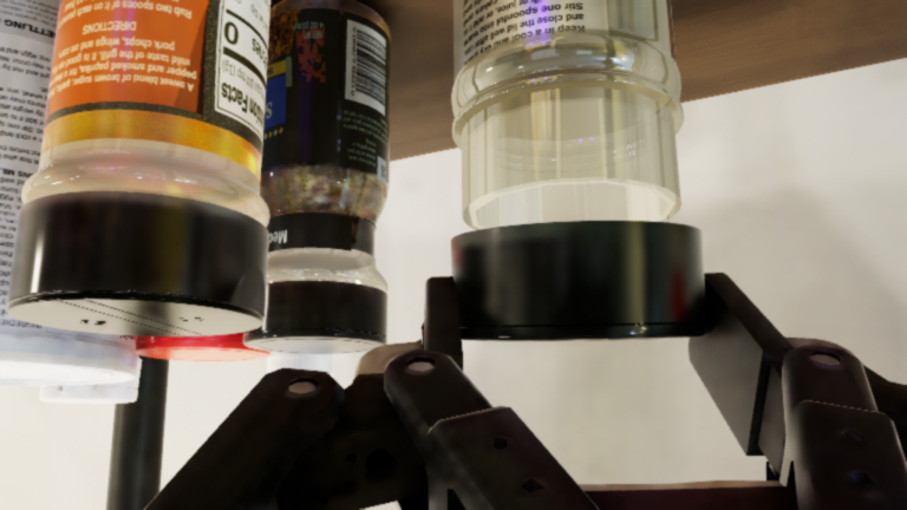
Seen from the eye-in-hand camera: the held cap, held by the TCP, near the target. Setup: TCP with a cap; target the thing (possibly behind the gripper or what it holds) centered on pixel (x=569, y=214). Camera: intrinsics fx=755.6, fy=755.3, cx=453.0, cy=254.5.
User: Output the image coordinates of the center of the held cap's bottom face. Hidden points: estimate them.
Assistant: [573, 237]
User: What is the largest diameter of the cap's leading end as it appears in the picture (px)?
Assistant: 252 px
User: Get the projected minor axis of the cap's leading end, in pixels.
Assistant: 29 px
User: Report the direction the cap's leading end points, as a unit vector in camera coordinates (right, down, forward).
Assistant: [-0.02, -1.00, 0.09]
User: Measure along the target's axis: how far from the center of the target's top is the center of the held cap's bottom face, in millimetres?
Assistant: 8.1 mm
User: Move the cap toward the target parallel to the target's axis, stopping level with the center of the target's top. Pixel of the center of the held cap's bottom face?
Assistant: [571, 202]
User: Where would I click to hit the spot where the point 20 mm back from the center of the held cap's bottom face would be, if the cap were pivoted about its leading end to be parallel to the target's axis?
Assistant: [577, 327]
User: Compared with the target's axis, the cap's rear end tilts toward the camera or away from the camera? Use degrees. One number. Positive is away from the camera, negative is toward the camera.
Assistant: 9
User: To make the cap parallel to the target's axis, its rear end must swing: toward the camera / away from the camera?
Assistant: toward
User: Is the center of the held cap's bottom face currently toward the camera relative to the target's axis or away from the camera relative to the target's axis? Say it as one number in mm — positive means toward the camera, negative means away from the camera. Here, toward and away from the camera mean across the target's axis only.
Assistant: 9.7
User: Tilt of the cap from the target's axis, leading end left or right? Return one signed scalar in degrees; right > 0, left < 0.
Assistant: 1
